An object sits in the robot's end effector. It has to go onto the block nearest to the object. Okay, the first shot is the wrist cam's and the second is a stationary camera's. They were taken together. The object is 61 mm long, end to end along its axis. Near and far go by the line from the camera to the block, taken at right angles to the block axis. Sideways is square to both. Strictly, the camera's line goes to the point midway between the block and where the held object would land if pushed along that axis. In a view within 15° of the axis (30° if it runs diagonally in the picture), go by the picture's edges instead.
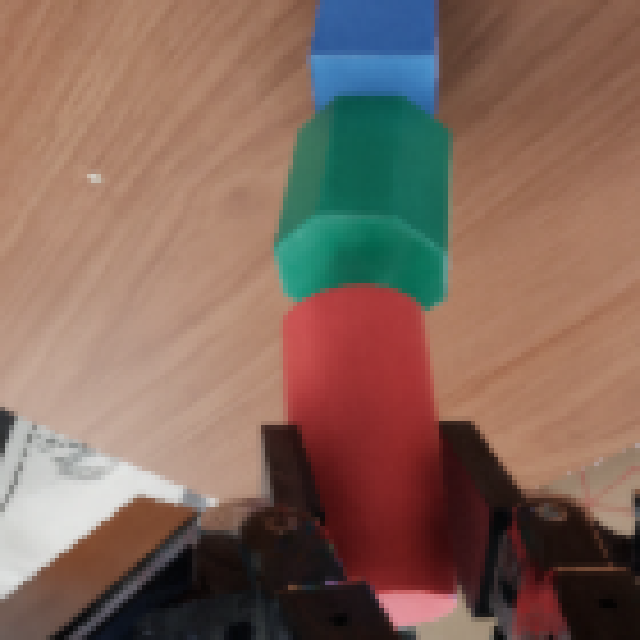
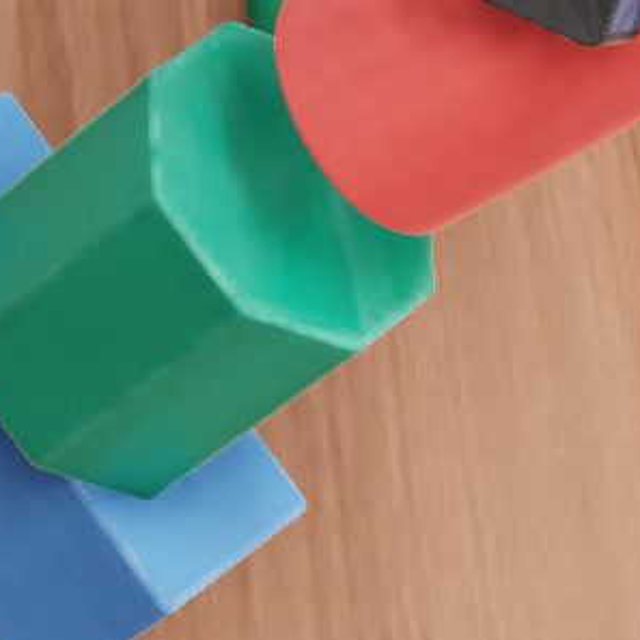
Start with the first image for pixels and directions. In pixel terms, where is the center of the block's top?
[361, 275]
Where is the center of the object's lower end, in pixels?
[353, 323]
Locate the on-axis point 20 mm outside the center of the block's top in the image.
[353, 349]
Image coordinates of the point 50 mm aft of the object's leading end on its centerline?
[372, 556]
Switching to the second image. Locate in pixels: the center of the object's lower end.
[366, 109]
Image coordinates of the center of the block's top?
[296, 181]
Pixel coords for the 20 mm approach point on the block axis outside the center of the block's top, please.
[409, 93]
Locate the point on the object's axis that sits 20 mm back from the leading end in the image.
[510, 27]
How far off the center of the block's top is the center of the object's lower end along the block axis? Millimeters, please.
14.3 mm
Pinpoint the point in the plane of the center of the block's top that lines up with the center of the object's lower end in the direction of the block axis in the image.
[285, 171]
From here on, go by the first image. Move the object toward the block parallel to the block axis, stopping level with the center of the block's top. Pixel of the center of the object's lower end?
[358, 271]
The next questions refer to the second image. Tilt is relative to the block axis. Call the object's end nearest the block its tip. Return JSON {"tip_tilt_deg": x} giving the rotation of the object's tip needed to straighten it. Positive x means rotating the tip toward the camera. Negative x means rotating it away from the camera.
{"tip_tilt_deg": -9.4}
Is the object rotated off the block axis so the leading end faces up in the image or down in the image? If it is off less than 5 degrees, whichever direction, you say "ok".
up
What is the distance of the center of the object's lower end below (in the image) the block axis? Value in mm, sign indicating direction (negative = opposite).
-1.5
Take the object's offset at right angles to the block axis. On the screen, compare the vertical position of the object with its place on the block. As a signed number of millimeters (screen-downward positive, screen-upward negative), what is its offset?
-1.5 mm
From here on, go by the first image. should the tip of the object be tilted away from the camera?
yes
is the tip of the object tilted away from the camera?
no
